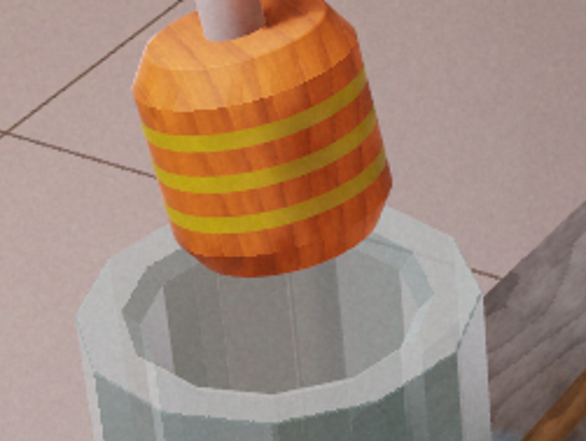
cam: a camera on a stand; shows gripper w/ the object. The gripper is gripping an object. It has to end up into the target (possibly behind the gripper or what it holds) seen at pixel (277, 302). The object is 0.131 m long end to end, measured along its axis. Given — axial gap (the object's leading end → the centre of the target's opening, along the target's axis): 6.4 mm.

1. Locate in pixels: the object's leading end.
(290, 236)
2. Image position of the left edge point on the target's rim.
(126, 319)
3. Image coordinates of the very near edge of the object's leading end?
(292, 276)
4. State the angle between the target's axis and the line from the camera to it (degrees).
56°
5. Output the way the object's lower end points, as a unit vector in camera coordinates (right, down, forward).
[0.25, 0.86, 0.45]
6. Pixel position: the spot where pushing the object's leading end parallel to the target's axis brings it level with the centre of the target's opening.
(294, 282)
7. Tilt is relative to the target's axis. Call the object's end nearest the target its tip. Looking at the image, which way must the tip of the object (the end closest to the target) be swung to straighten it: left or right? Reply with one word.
left
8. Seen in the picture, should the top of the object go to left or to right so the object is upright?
right
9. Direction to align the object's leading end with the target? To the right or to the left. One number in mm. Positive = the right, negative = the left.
-2.3
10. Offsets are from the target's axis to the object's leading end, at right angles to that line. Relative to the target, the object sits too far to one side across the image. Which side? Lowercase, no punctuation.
right
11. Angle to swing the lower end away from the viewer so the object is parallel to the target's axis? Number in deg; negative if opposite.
9
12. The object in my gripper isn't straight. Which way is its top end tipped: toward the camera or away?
Away from the camera.
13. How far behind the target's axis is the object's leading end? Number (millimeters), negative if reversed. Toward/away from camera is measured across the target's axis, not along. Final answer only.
3.9
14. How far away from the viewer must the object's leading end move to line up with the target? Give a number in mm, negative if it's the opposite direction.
-3.9
